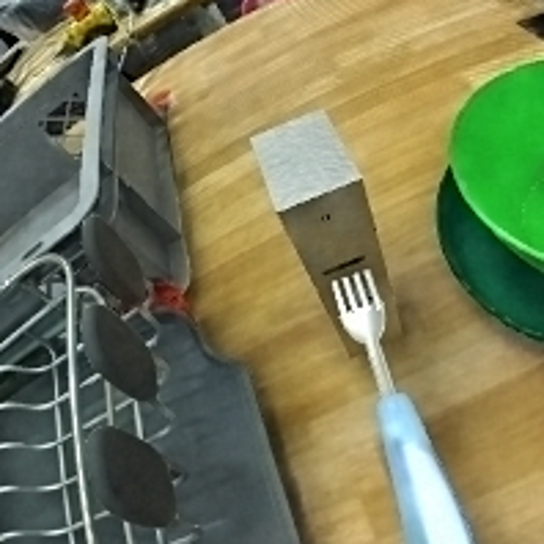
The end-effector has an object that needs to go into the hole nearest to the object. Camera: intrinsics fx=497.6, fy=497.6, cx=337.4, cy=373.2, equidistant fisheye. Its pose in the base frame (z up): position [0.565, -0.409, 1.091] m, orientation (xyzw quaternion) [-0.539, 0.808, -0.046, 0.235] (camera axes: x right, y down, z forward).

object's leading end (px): (350, 275)
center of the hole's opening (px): (344, 265)
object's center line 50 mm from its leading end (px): (385, 382)
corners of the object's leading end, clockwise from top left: (330, 281), (369, 267), (369, 269), (331, 283)
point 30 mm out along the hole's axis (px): (367, 320)
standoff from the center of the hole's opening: 8.5 mm
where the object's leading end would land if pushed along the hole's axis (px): (343, 260)
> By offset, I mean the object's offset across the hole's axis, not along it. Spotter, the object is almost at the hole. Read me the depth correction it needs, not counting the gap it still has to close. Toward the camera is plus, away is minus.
-3.4 mm
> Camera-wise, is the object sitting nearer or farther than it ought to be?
nearer
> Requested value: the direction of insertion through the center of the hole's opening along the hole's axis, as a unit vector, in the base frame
[1.00, 0.00, 0.00]
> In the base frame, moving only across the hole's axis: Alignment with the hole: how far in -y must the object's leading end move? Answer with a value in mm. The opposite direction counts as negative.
-1.0
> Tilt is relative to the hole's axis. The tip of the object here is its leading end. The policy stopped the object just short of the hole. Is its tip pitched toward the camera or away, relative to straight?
Its tip is pitched toward the camera.
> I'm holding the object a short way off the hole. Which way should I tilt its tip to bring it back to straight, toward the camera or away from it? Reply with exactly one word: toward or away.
away
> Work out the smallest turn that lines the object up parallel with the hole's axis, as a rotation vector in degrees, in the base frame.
[0, 5, 4]
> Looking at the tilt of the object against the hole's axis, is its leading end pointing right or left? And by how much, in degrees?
right, 4 degrees
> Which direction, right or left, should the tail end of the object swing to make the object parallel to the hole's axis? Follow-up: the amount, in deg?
right, 4 degrees
